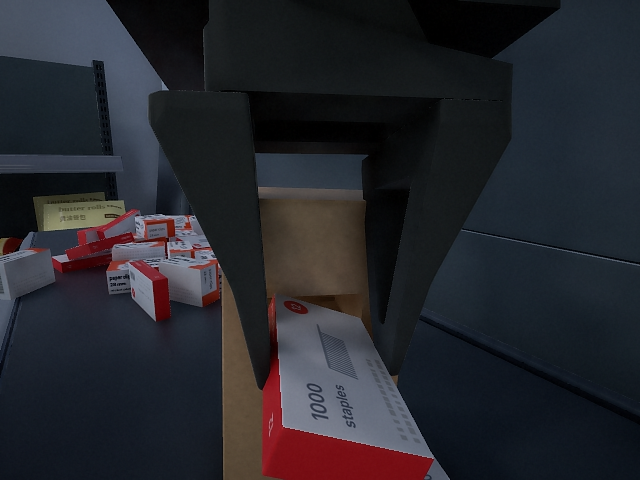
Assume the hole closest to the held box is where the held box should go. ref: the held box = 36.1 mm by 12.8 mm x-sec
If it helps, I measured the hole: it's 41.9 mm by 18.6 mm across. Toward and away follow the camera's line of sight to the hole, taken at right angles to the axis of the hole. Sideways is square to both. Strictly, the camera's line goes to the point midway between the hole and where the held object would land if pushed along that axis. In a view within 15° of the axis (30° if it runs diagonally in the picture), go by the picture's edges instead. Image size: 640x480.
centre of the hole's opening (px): [311, 317]
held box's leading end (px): [312, 319]
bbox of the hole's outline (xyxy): [258, 293, 363, 343]
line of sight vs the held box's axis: 28 deg
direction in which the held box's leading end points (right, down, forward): [-0.14, -0.26, 0.95]
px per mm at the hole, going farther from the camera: 2.3
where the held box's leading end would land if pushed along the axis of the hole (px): [311, 317]

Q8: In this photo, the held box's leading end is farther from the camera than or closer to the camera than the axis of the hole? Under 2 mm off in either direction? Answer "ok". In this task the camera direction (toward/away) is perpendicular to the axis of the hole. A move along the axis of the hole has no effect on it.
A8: ok

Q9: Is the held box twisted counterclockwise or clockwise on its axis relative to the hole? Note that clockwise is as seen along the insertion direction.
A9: clockwise

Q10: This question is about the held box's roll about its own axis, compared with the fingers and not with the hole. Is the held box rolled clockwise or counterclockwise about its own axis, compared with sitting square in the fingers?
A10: clockwise

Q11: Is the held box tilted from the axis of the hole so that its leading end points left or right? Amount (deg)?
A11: 6 deg right

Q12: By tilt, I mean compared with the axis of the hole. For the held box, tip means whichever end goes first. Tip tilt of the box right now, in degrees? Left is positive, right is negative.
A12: -6°
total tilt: 6 deg
